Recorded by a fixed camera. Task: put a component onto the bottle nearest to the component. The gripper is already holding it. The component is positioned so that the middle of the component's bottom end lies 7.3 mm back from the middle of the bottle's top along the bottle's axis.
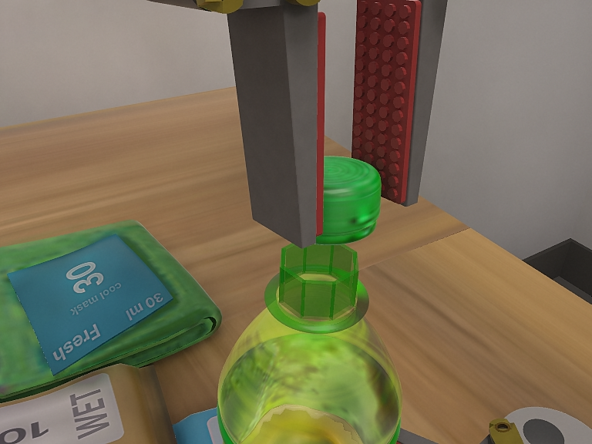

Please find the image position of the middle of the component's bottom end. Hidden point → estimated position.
(329, 223)
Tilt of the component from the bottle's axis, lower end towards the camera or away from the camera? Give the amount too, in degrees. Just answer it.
Towards, 7°
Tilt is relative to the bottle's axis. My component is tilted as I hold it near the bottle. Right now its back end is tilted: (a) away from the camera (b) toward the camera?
a
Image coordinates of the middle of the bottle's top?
(319, 259)
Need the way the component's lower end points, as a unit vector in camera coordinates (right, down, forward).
[0.02, 0.90, 0.43]
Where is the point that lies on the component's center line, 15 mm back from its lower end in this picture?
(329, 177)
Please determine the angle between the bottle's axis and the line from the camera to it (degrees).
54°
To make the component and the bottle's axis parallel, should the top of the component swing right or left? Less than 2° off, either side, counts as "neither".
Right
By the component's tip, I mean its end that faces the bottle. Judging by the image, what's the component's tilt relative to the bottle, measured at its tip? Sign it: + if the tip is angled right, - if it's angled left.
4°
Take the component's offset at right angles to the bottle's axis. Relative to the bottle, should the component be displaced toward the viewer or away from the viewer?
Toward the viewer
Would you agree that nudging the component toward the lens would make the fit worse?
No
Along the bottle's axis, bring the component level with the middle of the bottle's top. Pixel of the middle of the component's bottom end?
(327, 243)
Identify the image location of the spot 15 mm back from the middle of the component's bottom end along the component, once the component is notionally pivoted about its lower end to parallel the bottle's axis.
(332, 179)
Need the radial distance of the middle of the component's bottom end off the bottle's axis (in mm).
8.8 mm
